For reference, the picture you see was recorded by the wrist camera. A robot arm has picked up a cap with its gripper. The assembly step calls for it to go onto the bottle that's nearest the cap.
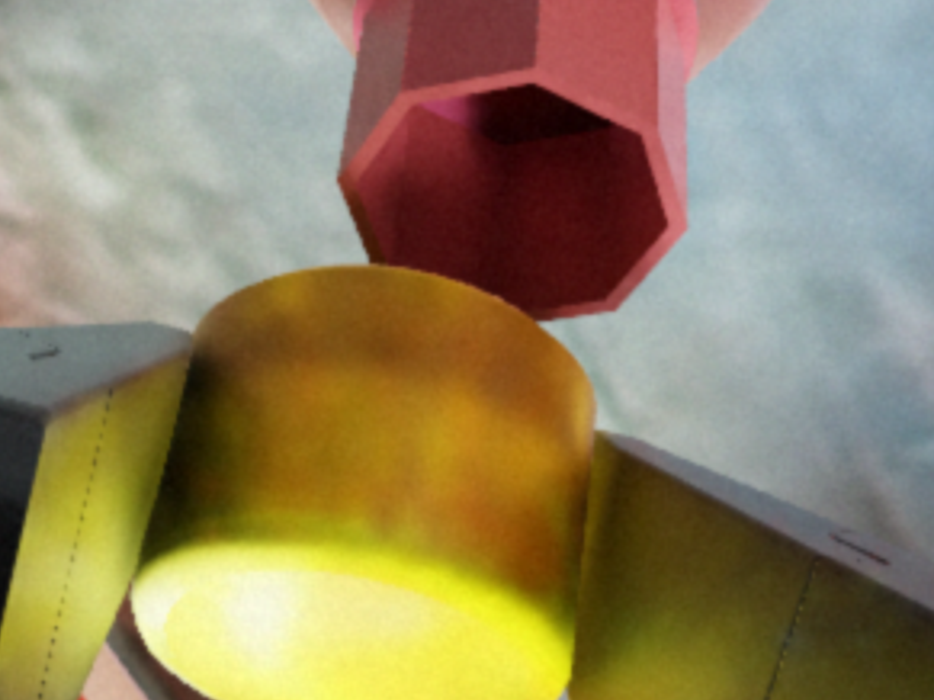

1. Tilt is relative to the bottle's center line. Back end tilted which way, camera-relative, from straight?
Away from the camera.
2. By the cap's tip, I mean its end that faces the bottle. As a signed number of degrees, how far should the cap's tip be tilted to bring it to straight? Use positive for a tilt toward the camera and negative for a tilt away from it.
-12°
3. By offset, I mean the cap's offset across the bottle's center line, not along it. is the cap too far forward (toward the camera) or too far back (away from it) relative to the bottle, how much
too far back, 12.5 mm
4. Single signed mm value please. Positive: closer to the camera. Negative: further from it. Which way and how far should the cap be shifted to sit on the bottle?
12.5
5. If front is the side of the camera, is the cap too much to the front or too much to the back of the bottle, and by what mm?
Too much to the back, 12.5 mm.
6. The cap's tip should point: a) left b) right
a
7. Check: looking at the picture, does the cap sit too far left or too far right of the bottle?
Too far left
